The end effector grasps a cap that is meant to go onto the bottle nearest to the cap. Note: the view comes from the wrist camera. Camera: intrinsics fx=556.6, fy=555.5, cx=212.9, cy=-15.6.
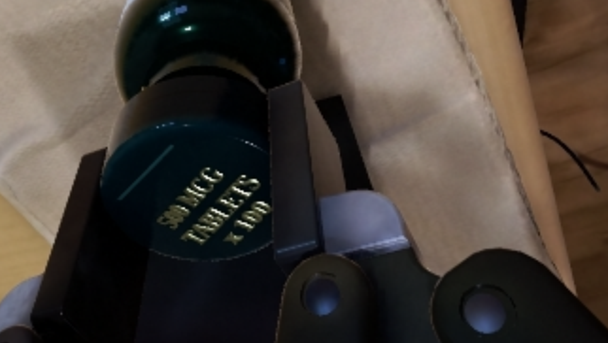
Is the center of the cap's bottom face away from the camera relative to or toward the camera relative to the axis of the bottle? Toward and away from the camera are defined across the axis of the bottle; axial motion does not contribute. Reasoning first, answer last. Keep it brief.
Leading end at x=203, y=146, bottle at x=204, y=124
Gap along the axis ≈ 5.5 mm
Pushed straight on, it lands at x=204, y=130
Its miss has a component of 6.2 px away from the camera
Scale that way ≈ 3.63 px/mm
Offset = 6.2 / 3.63 = 1.7 mm
=> Away
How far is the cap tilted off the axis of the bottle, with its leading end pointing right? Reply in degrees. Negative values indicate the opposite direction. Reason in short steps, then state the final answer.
Leading end at x=203, y=146
10 mm back along its center line: x=201, y=183
If it were straight, that would be at x=202, y=180
The difference has a component of 0.3 px left
At about 5.02 px/mm, that's 0.3 / 5.02 = 0.1 mm
Its tail end leans asin(0.1 / 10) = 1° that way, so its leading end points right
=> 1
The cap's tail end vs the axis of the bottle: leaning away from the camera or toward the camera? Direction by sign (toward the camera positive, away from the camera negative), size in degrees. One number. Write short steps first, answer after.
If it were straight, the cap would be seen about 40° from end-on
It's seen about 46° from end-on
Its tail end leans 46 - 40 = 6° away from the camera, so its leading end points toward the camera
=> -6
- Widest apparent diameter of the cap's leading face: 185 px
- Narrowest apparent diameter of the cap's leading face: 134 px
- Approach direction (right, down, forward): [0.01, -0.40, 0.92]
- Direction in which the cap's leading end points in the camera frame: [0.02, -0.49, 0.87]
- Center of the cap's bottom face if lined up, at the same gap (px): x=203, y=140
